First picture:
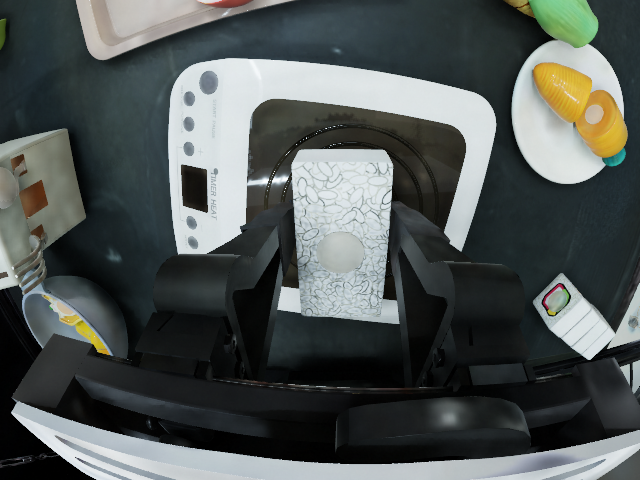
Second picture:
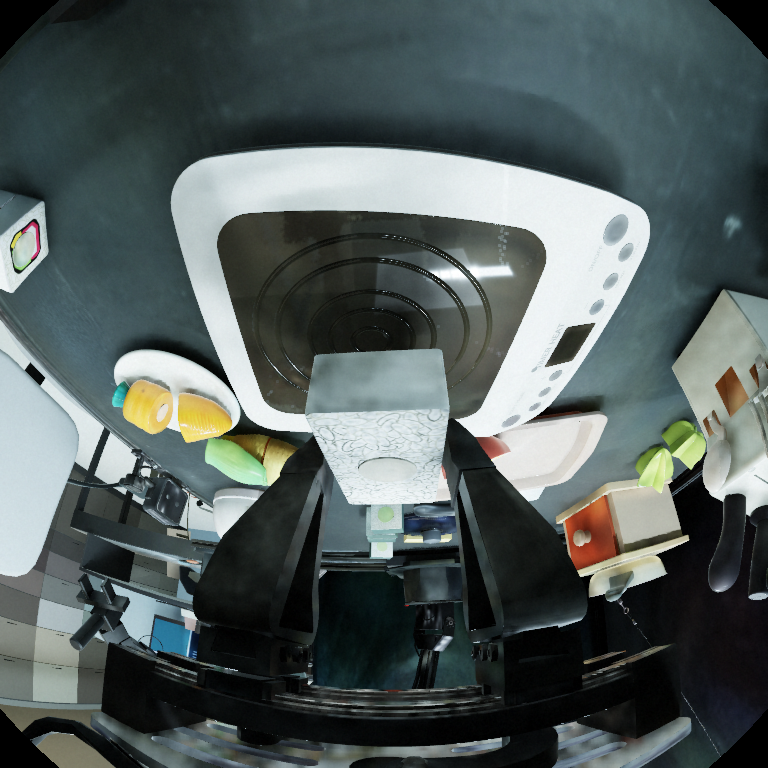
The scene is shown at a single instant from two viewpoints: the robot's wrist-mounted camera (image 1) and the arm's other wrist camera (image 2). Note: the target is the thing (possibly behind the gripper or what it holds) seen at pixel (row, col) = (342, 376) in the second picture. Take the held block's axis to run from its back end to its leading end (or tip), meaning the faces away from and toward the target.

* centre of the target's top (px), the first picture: [348, 212]
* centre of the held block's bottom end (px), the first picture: [342, 226]
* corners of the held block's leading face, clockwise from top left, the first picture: [297, 149], [386, 149], [377, 290], [305, 289]
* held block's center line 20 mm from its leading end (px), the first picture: [342, 249]
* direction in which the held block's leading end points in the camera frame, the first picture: [0.06, -0.47, 0.88]
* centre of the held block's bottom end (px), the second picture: [386, 418]
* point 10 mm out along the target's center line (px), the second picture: [375, 361]
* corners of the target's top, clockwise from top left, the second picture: [154, 168], [614, 193], [489, 438], [250, 429]
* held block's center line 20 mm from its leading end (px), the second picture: [385, 469]
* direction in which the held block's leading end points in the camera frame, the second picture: [0.01, -0.79, 0.62]
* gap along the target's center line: 31.6 mm
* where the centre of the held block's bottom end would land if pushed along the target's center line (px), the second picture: [386, 353]
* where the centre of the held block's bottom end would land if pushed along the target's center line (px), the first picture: [342, 201]
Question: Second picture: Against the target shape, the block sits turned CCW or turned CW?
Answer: CCW
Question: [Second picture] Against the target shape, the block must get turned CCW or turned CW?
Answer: CW
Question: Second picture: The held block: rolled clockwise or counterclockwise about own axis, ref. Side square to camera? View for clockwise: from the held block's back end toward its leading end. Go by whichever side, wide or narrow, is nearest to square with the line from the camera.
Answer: counterclockwise
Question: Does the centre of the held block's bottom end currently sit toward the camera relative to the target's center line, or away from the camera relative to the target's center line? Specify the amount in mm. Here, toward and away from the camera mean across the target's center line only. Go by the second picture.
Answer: away, 6.4 mm
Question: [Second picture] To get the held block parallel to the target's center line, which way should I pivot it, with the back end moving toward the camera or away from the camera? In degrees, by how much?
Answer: 0°
